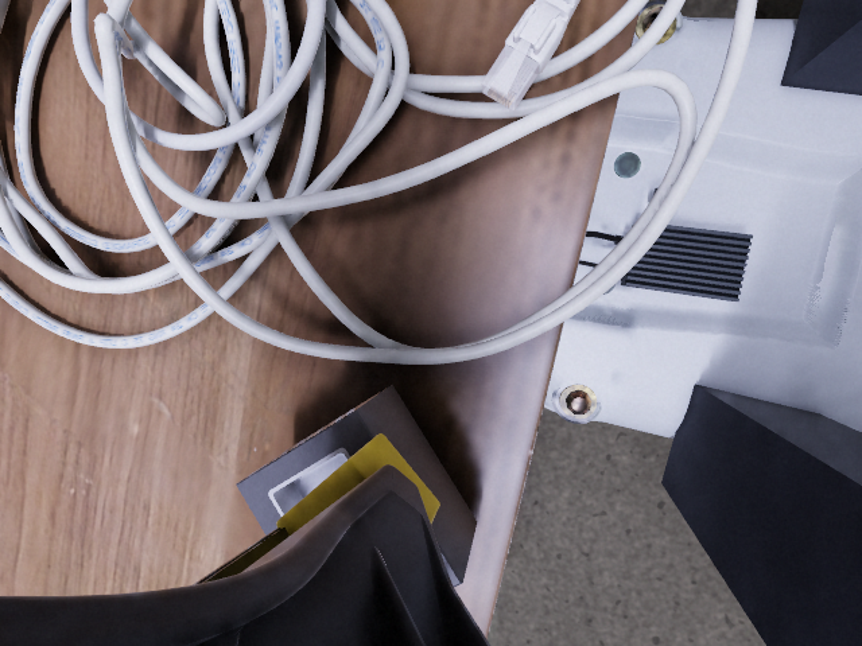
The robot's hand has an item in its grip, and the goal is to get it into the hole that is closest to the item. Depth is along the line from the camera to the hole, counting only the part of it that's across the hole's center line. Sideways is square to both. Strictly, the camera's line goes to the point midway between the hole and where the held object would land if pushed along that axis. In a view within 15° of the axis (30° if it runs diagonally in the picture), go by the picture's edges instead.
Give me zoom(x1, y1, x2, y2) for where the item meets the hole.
zoom(190, 276, 560, 646)
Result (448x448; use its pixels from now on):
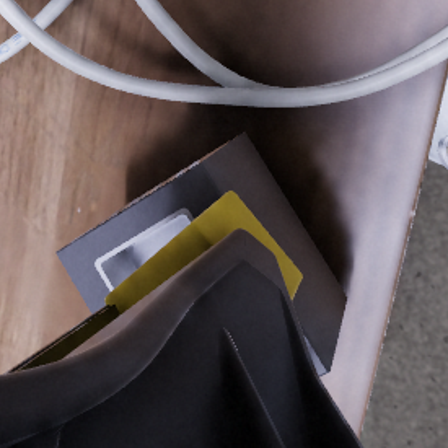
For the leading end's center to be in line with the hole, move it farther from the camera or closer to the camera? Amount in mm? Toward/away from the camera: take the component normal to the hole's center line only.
17.4 mm farther
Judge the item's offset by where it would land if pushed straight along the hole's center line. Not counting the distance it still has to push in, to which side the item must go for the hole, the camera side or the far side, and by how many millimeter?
To the far side, 17.4 mm.
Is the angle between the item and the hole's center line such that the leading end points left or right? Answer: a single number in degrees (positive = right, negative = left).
1.4
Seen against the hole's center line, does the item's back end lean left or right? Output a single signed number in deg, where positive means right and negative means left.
-1.4
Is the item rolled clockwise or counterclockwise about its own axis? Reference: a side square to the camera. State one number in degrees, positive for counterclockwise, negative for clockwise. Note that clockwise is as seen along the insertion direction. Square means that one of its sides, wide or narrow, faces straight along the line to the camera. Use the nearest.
-10.1
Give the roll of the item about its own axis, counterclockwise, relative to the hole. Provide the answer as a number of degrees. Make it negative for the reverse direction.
9.2
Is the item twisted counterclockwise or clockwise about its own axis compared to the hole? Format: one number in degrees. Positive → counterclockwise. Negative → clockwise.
9.2
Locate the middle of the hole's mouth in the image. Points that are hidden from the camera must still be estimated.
(169, 286)
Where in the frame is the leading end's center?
(228, 264)
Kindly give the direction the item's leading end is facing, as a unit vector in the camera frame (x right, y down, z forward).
[0.21, -0.04, 0.98]
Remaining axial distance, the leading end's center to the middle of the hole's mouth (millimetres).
5.0 mm
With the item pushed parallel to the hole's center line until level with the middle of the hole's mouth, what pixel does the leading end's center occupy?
(235, 255)
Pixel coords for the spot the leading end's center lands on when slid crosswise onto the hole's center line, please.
(161, 296)
